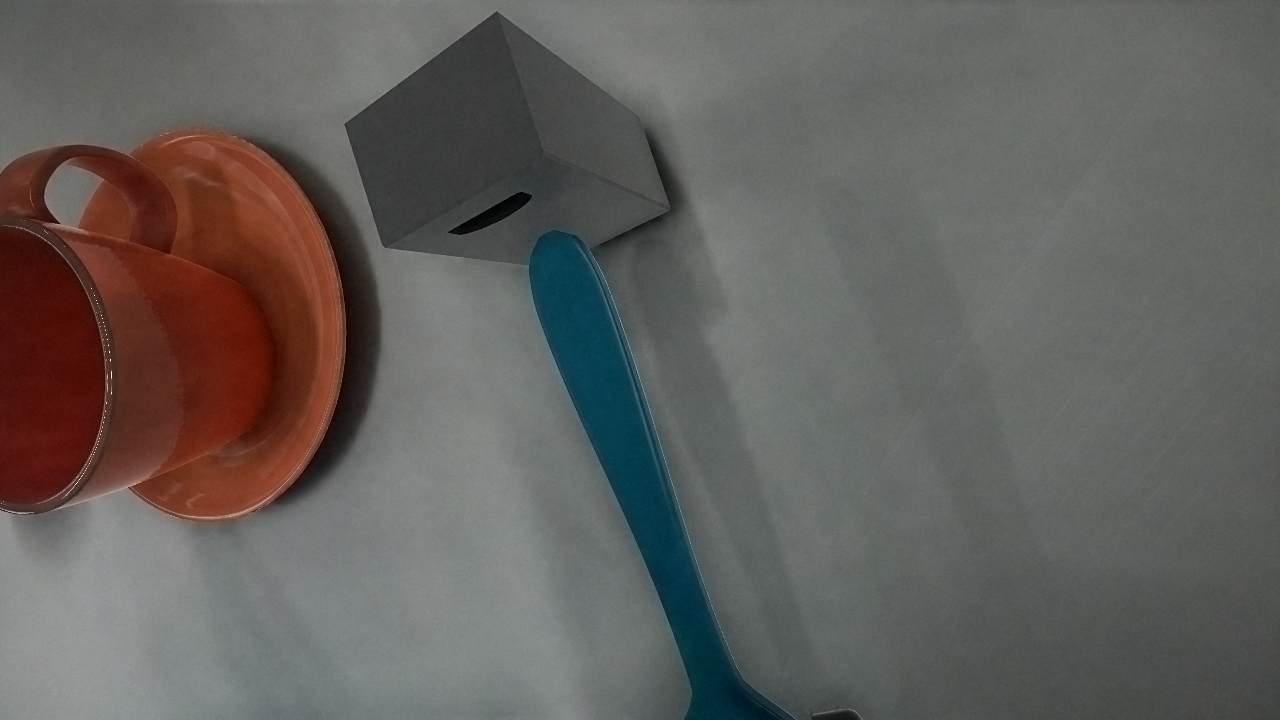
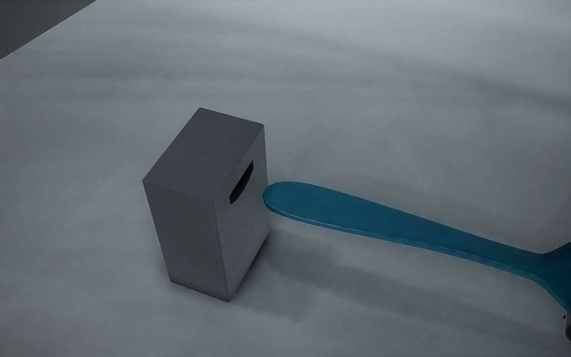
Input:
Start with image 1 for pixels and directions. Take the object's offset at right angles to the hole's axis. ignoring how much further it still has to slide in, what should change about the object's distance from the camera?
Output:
make it closer

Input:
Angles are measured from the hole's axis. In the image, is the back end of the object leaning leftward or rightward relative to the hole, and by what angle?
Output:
Rightward, 3.5°

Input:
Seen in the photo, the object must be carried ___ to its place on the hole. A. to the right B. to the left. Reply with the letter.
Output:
B

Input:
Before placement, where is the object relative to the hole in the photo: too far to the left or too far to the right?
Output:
It's too far to the right.

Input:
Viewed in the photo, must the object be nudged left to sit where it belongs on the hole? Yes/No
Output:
Yes
